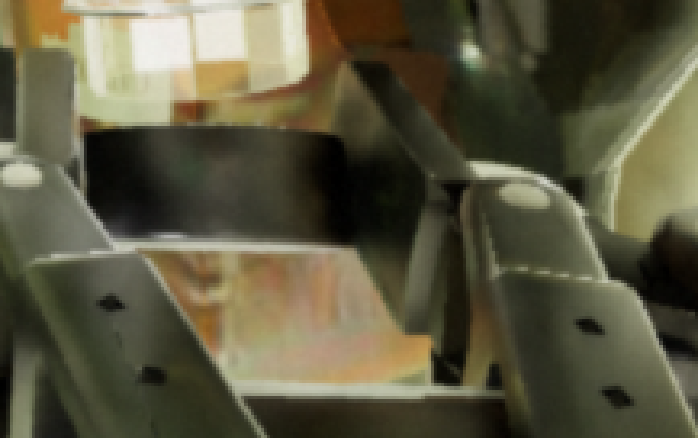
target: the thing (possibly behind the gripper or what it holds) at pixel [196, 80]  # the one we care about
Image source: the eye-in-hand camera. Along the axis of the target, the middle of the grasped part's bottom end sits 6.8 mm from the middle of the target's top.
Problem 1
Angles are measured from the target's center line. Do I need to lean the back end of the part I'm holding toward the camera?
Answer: No.
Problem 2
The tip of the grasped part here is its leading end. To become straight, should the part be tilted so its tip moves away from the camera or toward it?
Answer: It should be tilted so its tip moves toward the camera.
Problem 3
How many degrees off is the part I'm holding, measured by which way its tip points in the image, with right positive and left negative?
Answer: 3°
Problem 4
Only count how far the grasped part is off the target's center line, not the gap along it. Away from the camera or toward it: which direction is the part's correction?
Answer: Away from the camera.
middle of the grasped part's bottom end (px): (206, 139)
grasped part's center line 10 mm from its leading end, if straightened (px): (211, 207)
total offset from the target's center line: 11 mm
